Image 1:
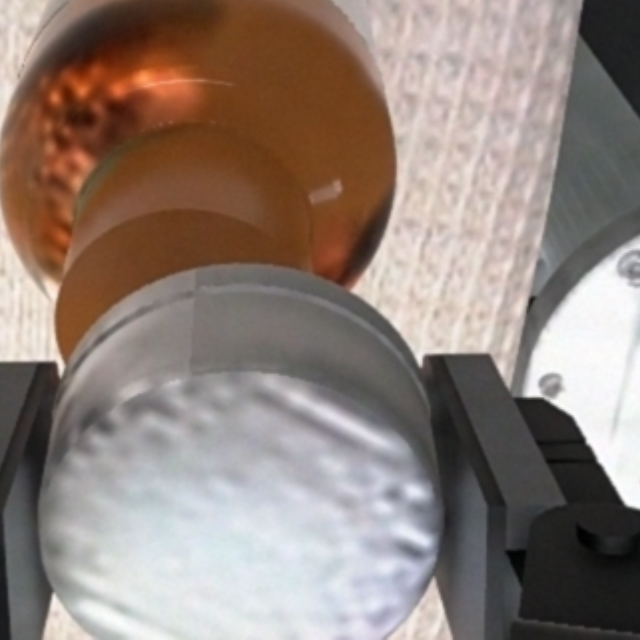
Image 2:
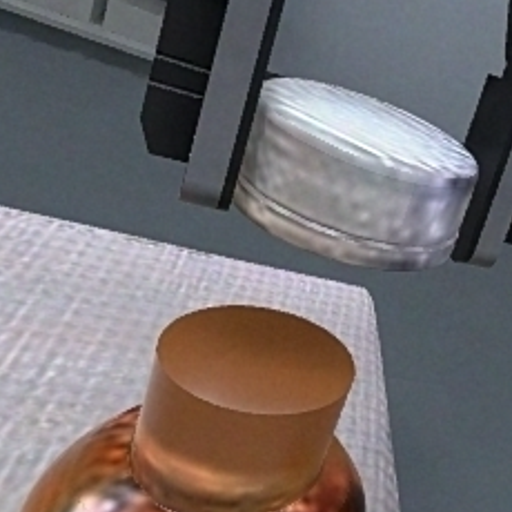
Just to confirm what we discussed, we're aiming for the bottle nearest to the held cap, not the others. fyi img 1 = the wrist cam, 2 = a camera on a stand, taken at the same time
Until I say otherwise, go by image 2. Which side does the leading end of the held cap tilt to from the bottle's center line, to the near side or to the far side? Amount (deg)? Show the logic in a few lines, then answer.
Leading end at (348, 215)
10 mm back along its center line: (364, 169)
If it were straight, that would be at (365, 169)
The difference has a component of 0.1 px to the far side
At about 1.79 px/mm, that's 0.1 / 1.79 = 0.1 mm
Its back end leans asin(0.1 / 10) = 1° that way, so its leading end points to the near side
Answer: 1° to the near side

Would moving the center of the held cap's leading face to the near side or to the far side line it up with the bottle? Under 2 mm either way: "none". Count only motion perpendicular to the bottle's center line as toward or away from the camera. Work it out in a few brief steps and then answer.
Image 2: leading end at (348, 215), bottle at (264, 355)
Image 1: leading end at (241, 427), bottle at (185, 325)
Let g be the gap along the axis, d the offset away from image 2's camera, and s the offset to the right in image 2
s ≈ 5.3 mm
In image 2 it looks 28.9 mm out along the axis: 0.81 g + 0.58 d - 0.01 s = 28.9
In image 1 it looks 10.8 mm out along the axis: 0.52 g - 0.84 d + 0.13 s = 10.8
Solving: g = 30.7 mm, d = 7.0 mm
Answer: Near side

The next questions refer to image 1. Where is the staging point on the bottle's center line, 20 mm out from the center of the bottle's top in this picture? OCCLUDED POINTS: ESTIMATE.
(183, 415)

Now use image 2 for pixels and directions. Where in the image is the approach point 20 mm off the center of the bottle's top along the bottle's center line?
(294, 269)

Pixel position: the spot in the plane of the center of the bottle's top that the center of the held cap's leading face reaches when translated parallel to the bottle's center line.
(300, 342)

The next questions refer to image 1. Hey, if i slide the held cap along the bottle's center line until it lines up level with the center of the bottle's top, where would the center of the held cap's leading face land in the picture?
(235, 286)
